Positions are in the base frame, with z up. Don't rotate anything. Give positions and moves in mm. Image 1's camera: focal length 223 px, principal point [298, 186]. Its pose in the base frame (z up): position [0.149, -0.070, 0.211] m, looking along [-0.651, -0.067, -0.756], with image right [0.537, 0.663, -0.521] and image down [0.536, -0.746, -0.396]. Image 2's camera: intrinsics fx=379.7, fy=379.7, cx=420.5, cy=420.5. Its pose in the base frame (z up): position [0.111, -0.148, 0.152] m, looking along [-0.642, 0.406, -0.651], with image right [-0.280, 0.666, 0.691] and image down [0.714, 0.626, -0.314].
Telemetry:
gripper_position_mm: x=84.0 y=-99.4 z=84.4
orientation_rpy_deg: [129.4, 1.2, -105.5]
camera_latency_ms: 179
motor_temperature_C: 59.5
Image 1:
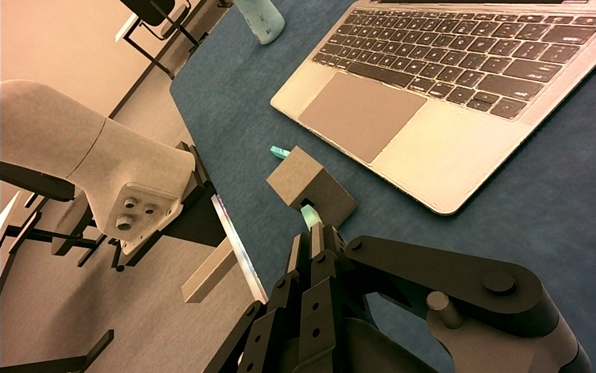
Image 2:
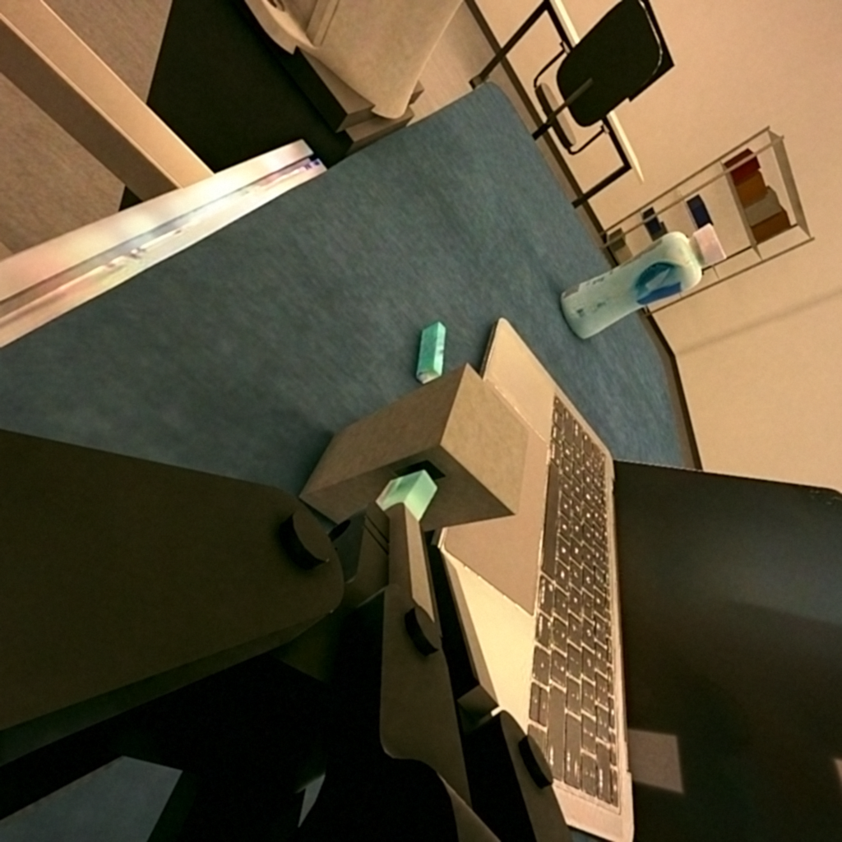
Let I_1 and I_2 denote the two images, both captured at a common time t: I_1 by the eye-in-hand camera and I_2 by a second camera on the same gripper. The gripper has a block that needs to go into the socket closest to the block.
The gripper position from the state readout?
x=84.0 y=-99.4 z=84.4

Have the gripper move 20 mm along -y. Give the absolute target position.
x=84.0 y=-119.4 z=84.4
